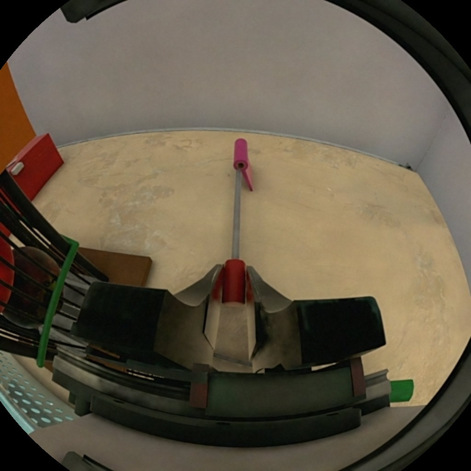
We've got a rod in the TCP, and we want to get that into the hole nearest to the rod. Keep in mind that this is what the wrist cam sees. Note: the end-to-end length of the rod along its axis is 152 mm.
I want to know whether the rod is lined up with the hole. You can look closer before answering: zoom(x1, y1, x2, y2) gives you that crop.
zoom(190, 110, 290, 210)
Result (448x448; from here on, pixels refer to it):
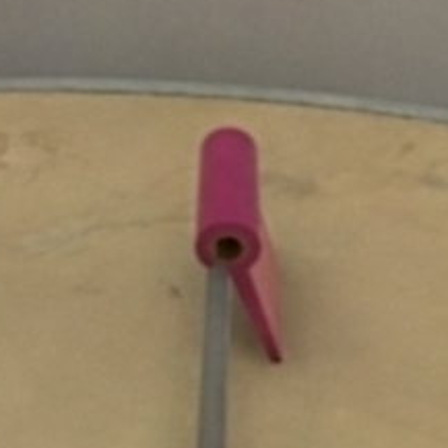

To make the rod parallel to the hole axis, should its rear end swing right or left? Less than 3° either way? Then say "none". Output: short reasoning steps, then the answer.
Leading end at (218, 263)
50 mm back along its center line: (213, 400)
If it were straight, that would be at (215, 399)
The difference has a component of 2.4 px left
At about 4.56 px/mm, that's 2.4 / 4.56 = 0.5 mm
Its rear end leans asin(0.5 / 50) = 1° that way, so its leading end points right
Final answer: none

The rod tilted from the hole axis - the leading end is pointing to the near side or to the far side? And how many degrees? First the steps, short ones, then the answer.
Leading end at (218, 263)
50 mm back along its center line: (213, 400)
If it were straight, that would be at (215, 399)
The difference has a component of 1.1 px to the far side
At about 3.16 px/mm, that's 1.1 / 3.16 = 0.3 mm
Its rear end leans asin(0.3 / 50) = 0° that way
Final answer: 0°

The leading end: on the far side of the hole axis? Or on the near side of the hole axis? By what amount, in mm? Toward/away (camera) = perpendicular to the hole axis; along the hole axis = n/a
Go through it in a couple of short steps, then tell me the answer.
Leading end at (218, 263), hole at (228, 248)
Gap along the axis ≈ 1.4 mm
Pushed straight in, it lands at (218, 260)
Its miss has a component of 12.2 px to the far side
Scale that way ≈ 3.06 px/mm
Offset = 12.2 / 3.06 = 4.0 mm
Final answer: 4.0 mm to the far side
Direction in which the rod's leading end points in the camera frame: [0.03, -0.83, 0.55]
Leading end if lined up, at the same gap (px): (228, 251)
